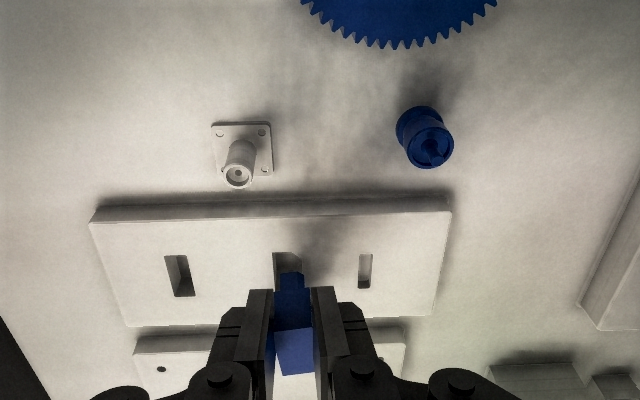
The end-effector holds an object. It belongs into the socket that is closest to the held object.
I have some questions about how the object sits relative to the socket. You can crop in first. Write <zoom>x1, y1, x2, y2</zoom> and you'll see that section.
<zoom>210, 220, 390, 400</zoom>
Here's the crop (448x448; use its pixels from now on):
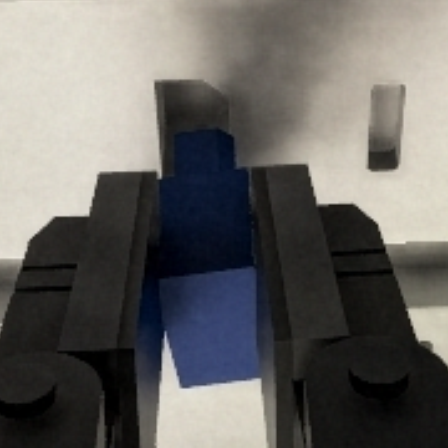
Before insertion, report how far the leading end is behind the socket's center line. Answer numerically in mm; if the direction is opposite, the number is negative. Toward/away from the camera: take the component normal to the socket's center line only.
4.7
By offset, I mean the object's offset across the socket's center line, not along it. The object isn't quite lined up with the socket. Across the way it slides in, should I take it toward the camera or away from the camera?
toward
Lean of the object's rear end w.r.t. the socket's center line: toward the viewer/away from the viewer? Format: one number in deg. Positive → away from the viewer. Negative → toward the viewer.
0
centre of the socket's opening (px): (194,130)
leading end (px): (212,172)
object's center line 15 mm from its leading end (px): (214,257)
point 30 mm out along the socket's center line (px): (190,308)
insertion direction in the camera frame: [-0.05, -0.56, 0.83]
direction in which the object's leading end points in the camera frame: [-0.06, -0.56, 0.83]
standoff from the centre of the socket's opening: 3.4 mm
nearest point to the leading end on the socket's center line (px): (193,148)
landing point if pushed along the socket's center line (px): (212,155)
